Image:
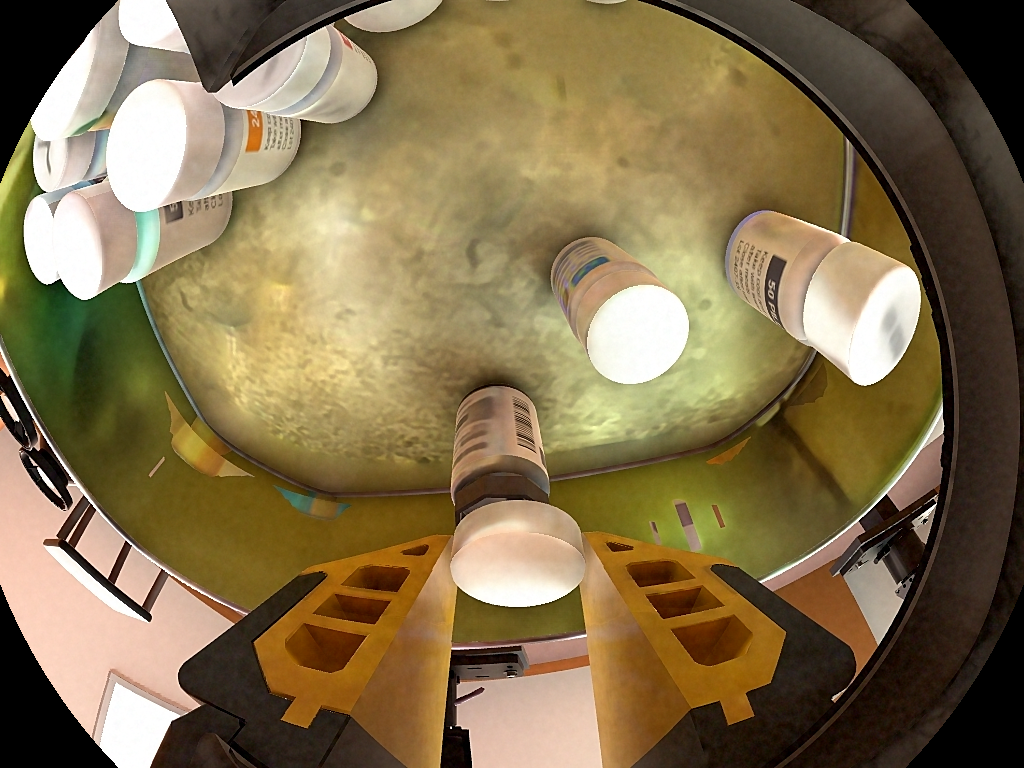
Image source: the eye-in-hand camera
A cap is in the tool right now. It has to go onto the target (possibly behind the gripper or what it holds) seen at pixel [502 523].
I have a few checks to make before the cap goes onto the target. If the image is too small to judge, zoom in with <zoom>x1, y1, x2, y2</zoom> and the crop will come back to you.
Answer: <zoom>340, 400, 580, 640</zoom>
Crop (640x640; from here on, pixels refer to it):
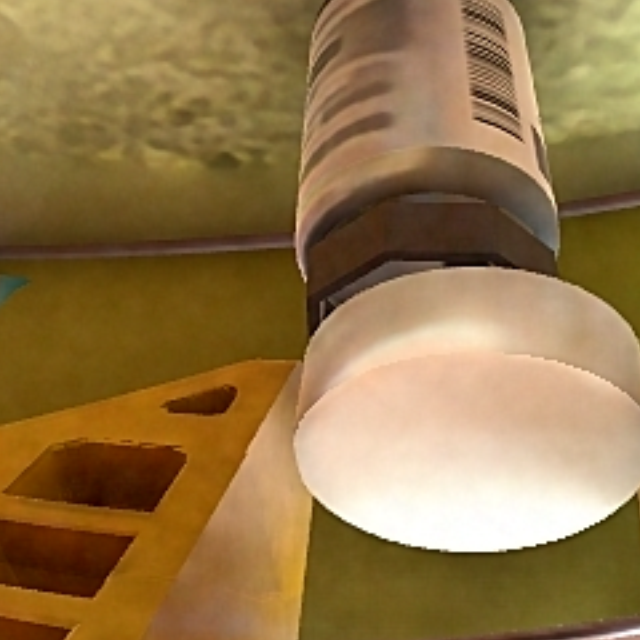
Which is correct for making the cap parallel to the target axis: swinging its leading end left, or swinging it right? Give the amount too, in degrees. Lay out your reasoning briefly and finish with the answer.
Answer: Leading end at (473, 380)
10 mm back along its center line: (474, 463)
If it were straight, that would be at (481, 468)
The difference has a component of 6.6 px left
At about 11.02 px/mm, that's 6.6 / 11.02 = 0.6 mm
Its rear end leans asin(0.6 / 10) = 3° that way, so its leading end points right
So: Left, 3 degrees
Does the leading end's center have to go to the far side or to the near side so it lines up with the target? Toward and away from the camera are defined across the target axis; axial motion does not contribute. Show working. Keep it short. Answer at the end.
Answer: Leading end at (473, 380), target at (432, 330)
Gap along the axis ≈ 7.9 mm
Pushed straight on, it lands at (468, 317)
Its miss has a component of 10.6 px to the near side
Scale that way ≈ 5.6 px/mm
Offset = 10.6 / 5.6 = 1.9 mm
So: Far side
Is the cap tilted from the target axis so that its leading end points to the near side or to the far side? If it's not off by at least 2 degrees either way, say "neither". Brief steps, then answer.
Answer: If it were straight, the cap would be seen about 57° from end-on
It's seen about 51° from end-on
Its rear end leans 57 - 51 = 6° to the near side, so its leading end points to the far side
So: Far side
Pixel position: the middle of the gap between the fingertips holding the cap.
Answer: (474, 403)
